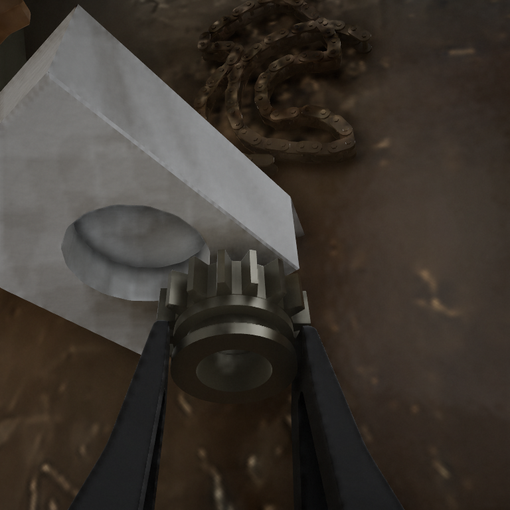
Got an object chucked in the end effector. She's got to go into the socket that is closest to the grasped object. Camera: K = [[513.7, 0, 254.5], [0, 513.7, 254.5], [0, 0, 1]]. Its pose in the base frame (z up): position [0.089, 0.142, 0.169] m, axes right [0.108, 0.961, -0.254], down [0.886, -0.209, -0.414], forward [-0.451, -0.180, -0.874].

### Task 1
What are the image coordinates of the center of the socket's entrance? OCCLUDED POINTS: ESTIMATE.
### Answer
[137, 257]
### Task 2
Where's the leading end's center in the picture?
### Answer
[233, 300]
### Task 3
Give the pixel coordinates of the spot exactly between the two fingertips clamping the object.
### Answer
[234, 331]
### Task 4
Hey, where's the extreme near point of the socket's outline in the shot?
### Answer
[135, 204]
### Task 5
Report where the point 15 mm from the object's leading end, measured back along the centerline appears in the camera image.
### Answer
[234, 347]
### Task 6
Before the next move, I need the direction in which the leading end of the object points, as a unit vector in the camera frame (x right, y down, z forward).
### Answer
[-0.04, -0.70, 0.71]
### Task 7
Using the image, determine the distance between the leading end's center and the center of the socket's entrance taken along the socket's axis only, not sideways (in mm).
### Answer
11.2
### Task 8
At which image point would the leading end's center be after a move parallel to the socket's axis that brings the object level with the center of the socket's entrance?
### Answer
[232, 268]
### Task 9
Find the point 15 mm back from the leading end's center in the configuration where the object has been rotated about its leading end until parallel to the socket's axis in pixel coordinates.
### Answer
[234, 349]
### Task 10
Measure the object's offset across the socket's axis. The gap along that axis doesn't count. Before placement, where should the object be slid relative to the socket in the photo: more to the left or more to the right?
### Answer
It should be slid more to the left.
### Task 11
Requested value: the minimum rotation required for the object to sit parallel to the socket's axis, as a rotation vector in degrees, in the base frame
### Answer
[0, 4, -1]
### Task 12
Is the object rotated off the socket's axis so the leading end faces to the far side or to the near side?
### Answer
Far side
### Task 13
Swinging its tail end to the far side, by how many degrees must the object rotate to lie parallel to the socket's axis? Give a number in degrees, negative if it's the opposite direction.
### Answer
4
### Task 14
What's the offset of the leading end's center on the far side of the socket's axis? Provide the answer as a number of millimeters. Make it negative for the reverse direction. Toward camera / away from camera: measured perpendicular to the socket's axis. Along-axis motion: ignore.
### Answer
1.9
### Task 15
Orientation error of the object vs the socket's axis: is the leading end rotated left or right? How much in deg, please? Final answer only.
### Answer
0°
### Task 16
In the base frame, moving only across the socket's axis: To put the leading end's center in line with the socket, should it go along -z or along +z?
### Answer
+z
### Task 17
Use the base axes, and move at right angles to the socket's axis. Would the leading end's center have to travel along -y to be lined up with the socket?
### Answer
Yes
